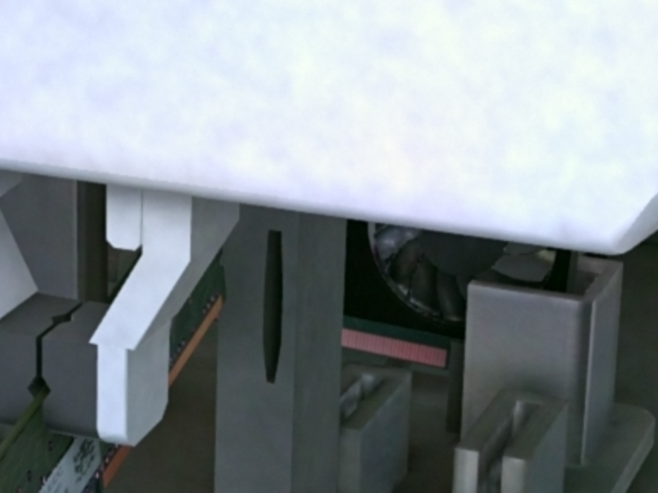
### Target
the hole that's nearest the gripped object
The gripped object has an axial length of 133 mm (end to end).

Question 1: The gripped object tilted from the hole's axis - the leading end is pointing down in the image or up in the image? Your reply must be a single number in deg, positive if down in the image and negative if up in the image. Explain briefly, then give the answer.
Leading end at [218, 230]
50 mm back along its center line: [112, 383]
If it were straight, that would be at [103, 318]
The difference has a component of 68.3 px down in the image
At about 5.54 px/mm, that's 68.3 / 5.54 = 12.3 mm
Its rear end leans asin(12.3 / 50) = 14° that way, so its leading end points up in the image
=> -14
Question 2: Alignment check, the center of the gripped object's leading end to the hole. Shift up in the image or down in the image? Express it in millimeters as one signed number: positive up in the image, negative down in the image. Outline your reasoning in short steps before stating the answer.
Leading end at [218, 230], hole at [272, 307]
Gap along the axis ≈ 12.0 mm
Pushed straight in, it lands at [242, 211]
Its miss has a component of 92.6 px up in the image
Scale that way ≈ 4.93 px/mm
Offset = 92.6 / 4.93 = 18.8 mm
=> -18.8
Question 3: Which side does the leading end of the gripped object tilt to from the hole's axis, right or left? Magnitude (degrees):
0 deg
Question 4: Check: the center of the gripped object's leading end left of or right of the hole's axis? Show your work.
Leading end at [218, 230], hole at [272, 307]
Gap along the axis ≈ 12.0 mm
Pushed straight in, it lands at [242, 211]
Its miss has a component of 29.2 px left
Scale that way ≈ 4.87 px/mm
Offset = 29.2 / 4.87 = 6.0 mm
=> left
